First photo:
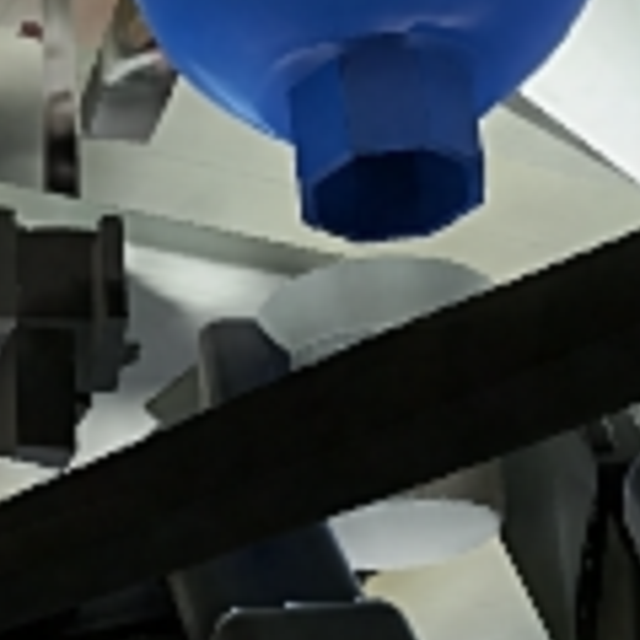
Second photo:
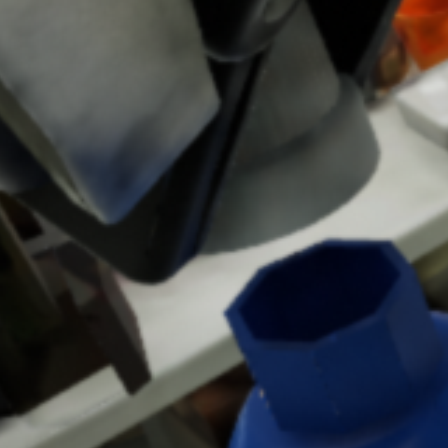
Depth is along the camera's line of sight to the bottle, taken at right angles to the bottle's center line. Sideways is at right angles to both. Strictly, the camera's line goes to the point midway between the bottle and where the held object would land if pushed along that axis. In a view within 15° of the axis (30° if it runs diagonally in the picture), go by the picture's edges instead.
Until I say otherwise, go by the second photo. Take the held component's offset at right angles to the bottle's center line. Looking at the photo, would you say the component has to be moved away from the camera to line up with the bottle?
No
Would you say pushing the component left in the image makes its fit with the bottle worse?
Yes
